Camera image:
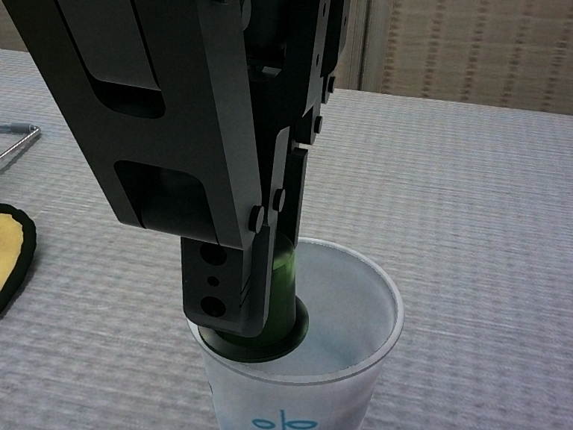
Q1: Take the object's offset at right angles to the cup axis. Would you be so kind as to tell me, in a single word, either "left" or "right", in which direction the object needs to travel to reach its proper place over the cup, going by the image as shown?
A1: right

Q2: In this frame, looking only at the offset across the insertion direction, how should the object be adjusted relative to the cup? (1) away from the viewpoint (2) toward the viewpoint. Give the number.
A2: 1

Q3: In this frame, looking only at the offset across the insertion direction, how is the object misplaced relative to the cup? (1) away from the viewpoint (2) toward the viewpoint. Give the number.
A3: 2
